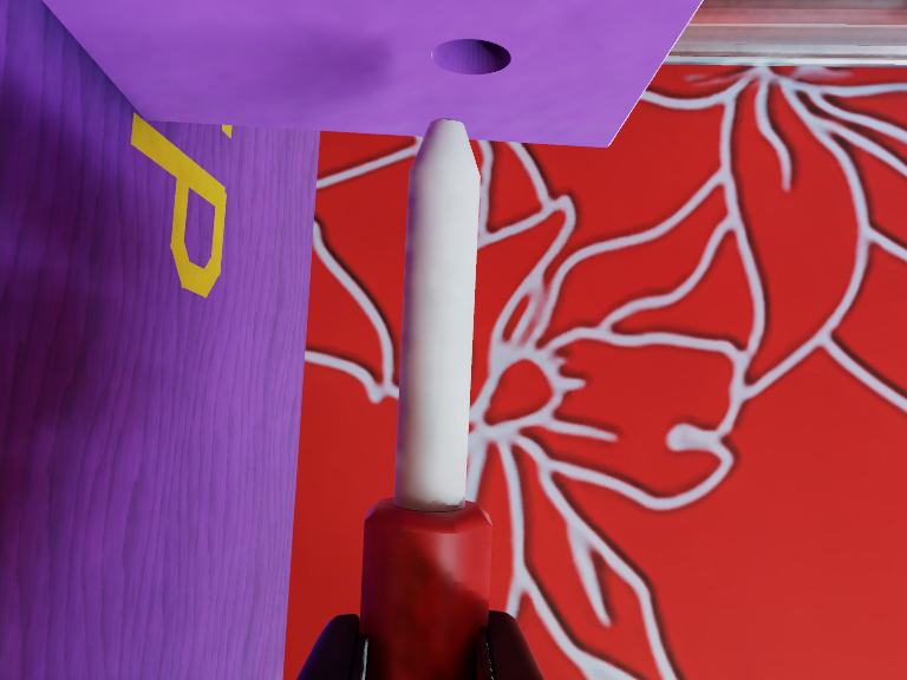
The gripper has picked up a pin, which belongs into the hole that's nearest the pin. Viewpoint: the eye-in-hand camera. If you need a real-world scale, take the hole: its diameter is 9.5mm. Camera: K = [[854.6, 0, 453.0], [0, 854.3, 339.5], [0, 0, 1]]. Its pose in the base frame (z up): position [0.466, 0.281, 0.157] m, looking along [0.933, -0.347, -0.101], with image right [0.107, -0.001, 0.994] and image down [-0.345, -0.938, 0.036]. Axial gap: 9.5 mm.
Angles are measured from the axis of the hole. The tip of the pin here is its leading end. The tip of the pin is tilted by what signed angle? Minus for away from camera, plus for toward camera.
+7°
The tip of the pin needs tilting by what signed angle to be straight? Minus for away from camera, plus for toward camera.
-7°
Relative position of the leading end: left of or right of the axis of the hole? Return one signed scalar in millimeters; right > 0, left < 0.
-2.4
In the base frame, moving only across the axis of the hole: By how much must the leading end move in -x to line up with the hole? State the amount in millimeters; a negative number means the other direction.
-3.8
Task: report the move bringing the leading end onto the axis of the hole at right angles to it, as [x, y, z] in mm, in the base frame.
[3.8, -2.0, 1.9]
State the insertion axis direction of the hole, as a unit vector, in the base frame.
[0.46, 0.89, 0.00]
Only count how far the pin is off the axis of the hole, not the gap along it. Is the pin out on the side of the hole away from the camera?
No
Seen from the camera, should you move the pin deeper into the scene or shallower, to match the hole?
Deeper
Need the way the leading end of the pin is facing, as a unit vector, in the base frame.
[0.34, 0.94, 0.01]
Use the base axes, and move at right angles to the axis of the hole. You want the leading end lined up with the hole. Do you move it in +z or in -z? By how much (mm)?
+z, 1.9 mm
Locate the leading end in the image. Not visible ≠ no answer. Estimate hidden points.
(447, 121)
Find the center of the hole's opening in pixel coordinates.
(471, 57)
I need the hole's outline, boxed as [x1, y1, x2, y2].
[431, 38, 511, 74]
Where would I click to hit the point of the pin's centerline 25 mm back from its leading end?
(436, 344)
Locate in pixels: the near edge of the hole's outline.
(472, 39)
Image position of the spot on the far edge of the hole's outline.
(469, 74)
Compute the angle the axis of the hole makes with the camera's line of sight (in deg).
65°
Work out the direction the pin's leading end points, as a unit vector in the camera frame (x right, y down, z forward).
[0.05, -1.00, -0.01]
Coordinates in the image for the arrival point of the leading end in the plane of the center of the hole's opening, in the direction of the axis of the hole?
(451, 40)
